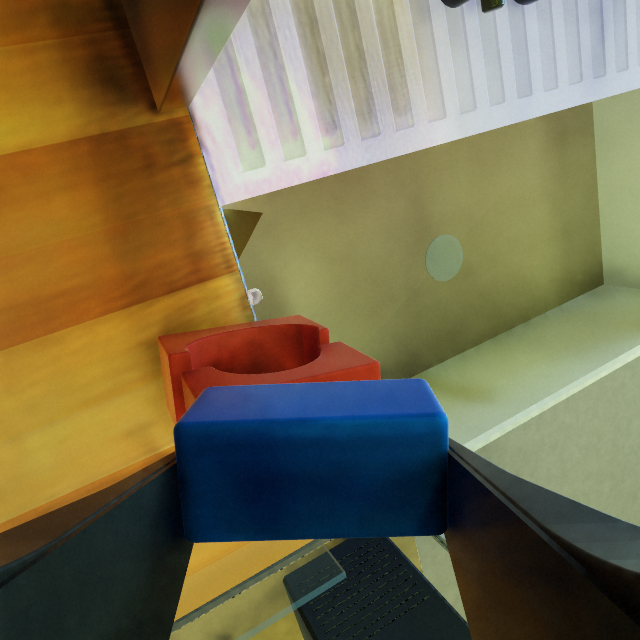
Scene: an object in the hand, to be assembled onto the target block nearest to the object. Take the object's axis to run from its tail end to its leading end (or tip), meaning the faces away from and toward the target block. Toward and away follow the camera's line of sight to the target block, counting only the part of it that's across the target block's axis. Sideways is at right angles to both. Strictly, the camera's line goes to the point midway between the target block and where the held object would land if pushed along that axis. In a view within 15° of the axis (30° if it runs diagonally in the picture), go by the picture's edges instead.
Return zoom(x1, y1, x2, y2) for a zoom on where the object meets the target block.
zoom(110, 240, 480, 610)
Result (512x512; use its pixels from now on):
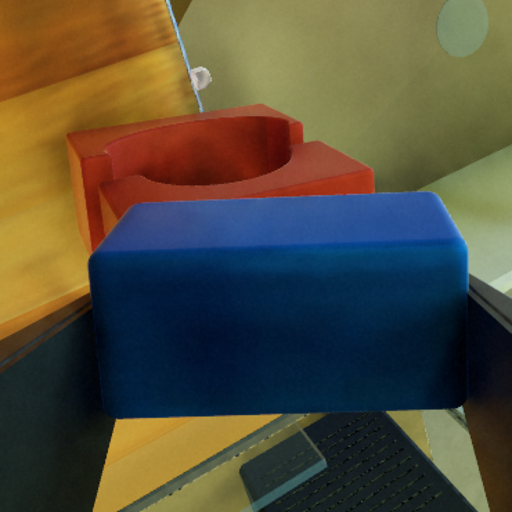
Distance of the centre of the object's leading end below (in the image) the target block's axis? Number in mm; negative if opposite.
-2.1
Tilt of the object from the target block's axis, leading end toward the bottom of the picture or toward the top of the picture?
Up
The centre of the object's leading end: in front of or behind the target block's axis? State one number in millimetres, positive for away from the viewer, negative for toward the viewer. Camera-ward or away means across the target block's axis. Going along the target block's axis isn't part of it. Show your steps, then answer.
Leading end at (286, 263), target block at (264, 255)
Gap along the axis ≈ 16.5 mm
Pushed straight on, it lands at (255, 234)
Its miss has a component of 20.6 px toward the viewer
Scale that way ≈ 3.81 px/mm
Offset = 20.6 / 3.81 = 5.4 mm
Answer: -5.4
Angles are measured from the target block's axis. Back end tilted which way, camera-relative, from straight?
Toward the camera.
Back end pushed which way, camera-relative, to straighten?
Away from the camera.
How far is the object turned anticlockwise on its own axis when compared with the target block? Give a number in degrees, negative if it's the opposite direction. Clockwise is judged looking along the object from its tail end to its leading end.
-1
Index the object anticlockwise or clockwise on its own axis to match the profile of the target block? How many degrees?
1° anticlockwise
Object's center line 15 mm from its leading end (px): (284, 298)
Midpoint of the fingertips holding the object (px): (280, 289)
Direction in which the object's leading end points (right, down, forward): [0.02, -0.18, 0.98]
